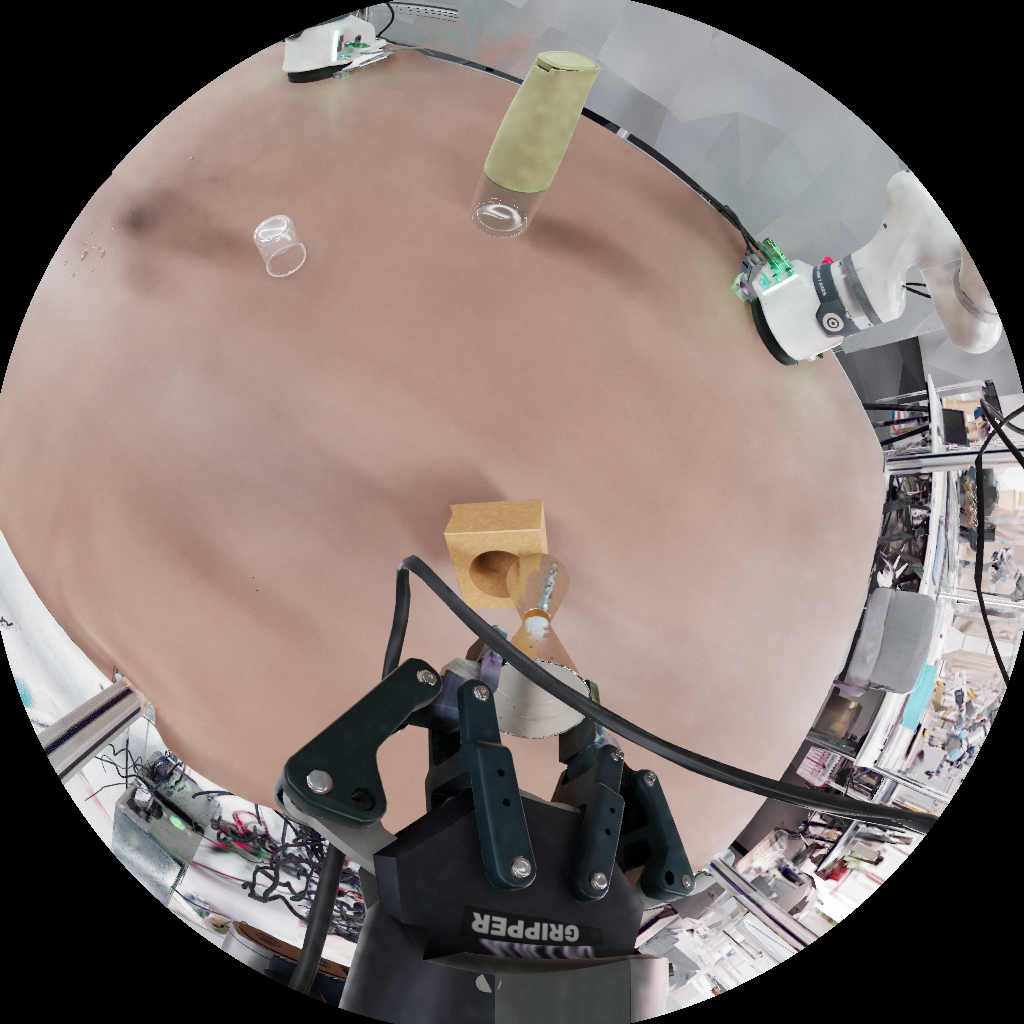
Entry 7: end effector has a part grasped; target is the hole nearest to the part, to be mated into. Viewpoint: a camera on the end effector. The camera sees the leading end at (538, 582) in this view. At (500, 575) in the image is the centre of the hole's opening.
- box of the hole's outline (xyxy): [469, 550, 531, 597]
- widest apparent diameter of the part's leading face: 63 px
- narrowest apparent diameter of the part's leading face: 56 px
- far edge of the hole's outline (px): (498, 597)
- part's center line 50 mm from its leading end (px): (536, 621)
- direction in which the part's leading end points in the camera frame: [0.08, -0.26, 0.96]
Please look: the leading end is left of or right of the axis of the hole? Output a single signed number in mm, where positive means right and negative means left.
26.7
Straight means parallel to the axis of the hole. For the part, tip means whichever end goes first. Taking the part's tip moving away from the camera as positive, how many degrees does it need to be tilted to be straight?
-17°
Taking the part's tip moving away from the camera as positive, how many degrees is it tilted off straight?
17°
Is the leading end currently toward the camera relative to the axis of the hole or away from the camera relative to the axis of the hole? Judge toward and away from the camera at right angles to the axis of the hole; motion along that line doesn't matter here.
toward
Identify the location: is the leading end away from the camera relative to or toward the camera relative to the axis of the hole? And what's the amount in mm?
toward, 5.3 mm
